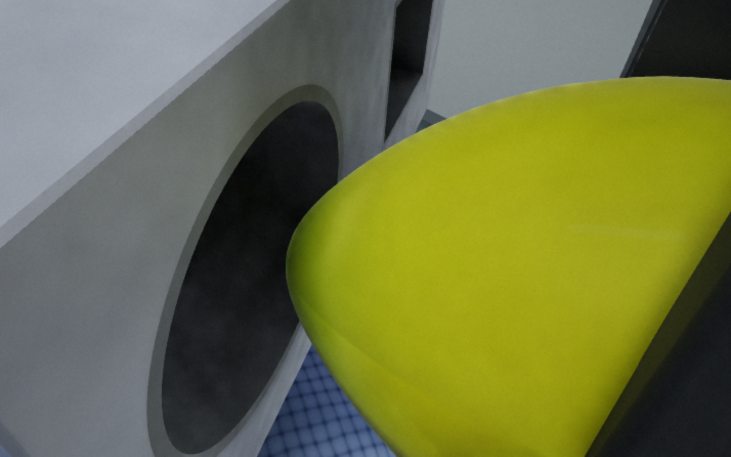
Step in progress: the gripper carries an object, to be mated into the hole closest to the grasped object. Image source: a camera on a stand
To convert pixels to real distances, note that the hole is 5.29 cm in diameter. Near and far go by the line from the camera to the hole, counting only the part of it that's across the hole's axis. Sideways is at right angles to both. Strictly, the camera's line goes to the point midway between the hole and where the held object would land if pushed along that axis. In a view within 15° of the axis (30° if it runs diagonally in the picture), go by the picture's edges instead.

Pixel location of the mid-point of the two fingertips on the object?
(560, 388)
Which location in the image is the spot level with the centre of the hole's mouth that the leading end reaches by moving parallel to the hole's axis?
(275, 247)
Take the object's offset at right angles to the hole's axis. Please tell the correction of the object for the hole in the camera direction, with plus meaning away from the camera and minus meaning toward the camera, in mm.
+2 mm
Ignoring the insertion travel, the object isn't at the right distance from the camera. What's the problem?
It's too close to the camera.
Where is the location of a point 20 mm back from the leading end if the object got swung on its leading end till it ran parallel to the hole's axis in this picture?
(424, 303)
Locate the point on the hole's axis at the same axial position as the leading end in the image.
(289, 274)
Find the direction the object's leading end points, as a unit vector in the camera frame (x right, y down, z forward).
[-0.91, -0.08, 0.40]
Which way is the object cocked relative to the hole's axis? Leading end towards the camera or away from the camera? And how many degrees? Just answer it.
5 deg away
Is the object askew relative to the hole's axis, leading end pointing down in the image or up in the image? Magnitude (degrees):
8 deg down
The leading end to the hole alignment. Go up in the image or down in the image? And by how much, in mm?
3 mm down
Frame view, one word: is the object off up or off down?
up
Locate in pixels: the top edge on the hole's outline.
(329, 113)
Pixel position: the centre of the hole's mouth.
(273, 268)
